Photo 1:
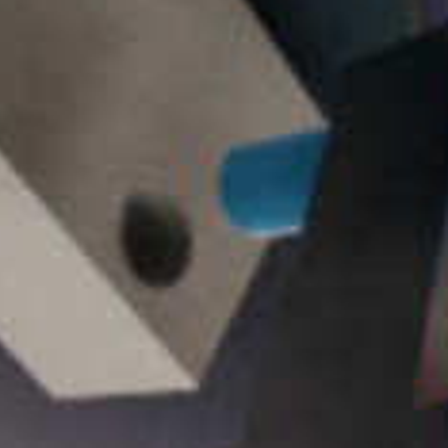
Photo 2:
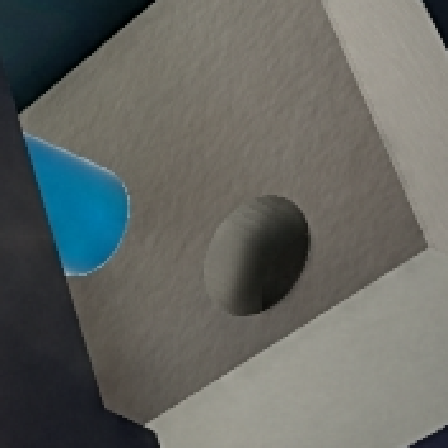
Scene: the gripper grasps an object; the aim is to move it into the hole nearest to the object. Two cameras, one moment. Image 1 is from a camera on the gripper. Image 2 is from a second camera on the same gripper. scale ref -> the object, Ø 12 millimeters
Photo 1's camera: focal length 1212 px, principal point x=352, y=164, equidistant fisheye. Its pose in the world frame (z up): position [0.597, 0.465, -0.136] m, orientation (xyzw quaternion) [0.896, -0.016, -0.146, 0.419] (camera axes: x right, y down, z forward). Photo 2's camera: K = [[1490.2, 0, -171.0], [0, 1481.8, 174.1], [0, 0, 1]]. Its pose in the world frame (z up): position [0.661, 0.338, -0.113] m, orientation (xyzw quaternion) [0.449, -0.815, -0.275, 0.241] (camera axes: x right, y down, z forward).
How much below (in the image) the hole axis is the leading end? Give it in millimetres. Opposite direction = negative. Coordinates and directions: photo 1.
-4
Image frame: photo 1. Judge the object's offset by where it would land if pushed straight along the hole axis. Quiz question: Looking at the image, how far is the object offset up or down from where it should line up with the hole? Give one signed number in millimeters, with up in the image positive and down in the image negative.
+4 mm
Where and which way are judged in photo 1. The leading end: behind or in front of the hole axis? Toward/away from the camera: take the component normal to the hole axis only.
In front
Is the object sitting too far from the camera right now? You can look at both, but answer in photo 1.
No
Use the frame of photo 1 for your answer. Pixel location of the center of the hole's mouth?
x=156, y=237
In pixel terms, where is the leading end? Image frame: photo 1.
x=249, y=189
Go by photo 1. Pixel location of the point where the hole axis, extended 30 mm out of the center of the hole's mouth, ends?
x=332, y=204
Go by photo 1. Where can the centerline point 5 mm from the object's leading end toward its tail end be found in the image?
x=279, y=184
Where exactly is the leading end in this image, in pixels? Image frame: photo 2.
x=88, y=222
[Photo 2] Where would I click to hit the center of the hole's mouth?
x=255, y=255
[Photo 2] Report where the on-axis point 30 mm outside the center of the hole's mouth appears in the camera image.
x=65, y=152
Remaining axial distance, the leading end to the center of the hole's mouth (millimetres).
21 mm
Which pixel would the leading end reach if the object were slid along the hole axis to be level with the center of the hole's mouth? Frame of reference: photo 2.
x=219, y=289
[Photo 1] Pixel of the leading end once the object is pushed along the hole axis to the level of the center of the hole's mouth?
x=129, y=214
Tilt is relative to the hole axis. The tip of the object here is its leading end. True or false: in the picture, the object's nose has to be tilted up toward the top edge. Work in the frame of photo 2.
False
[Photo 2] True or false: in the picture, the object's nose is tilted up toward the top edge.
True
